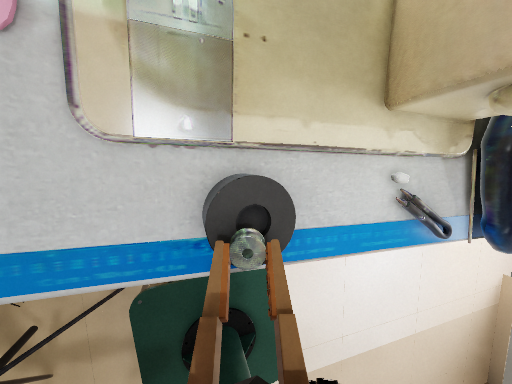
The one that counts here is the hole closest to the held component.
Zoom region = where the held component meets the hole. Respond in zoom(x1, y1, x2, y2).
zoom(180, 170, 300, 290)
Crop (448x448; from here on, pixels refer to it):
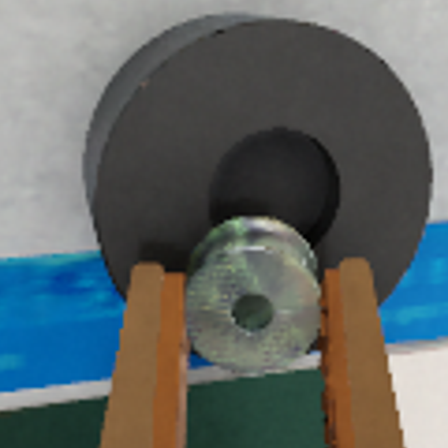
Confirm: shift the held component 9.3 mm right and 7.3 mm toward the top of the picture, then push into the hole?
No. Tilt the held component's back end 16° right and 7° toward the top of the picture, pivoting on its leading end. Then make that move, and slide it straight in.
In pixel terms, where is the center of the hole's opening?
(275, 196)
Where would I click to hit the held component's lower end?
(252, 276)
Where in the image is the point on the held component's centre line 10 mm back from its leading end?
(252, 310)
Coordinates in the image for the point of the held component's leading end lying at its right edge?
(317, 277)
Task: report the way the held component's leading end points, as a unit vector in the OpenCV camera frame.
[-0.04, -0.25, 0.97]
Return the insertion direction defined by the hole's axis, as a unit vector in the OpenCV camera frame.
[-0.31, -0.12, 0.94]
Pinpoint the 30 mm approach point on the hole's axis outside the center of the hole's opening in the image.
(337, 251)
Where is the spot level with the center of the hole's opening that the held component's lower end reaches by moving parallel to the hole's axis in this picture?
(226, 240)
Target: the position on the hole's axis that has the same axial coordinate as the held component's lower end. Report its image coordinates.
(308, 225)
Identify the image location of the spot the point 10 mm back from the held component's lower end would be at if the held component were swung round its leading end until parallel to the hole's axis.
(270, 300)
